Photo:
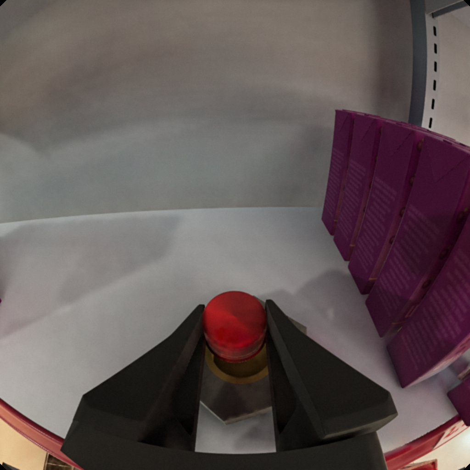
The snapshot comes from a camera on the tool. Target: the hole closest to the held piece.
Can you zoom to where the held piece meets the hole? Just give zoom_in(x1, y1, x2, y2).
zoom_in(170, 270, 310, 410)
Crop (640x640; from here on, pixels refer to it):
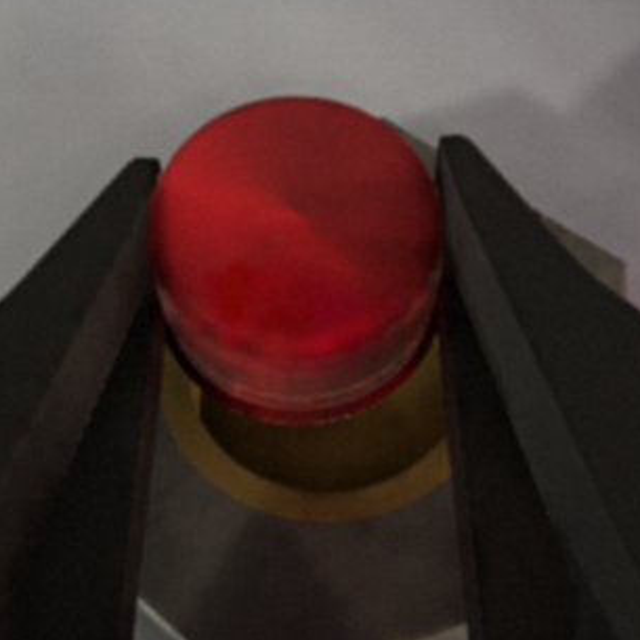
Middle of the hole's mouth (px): [327, 365]
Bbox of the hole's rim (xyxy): [189, 253, 465, 491]
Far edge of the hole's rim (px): [322, 253]
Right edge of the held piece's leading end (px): [441, 284]
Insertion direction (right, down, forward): [0.03, 0.82, 0.57]
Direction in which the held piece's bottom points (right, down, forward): [0.02, 0.73, 0.69]
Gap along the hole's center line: 20.0 mm
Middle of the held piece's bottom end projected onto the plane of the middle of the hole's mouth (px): [304, 366]
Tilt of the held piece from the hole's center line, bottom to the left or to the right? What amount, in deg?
0°
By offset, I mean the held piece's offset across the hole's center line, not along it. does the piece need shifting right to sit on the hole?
yes
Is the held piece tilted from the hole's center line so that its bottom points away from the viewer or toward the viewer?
Away
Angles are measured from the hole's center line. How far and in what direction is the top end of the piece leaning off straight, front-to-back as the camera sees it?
9° toward the camera
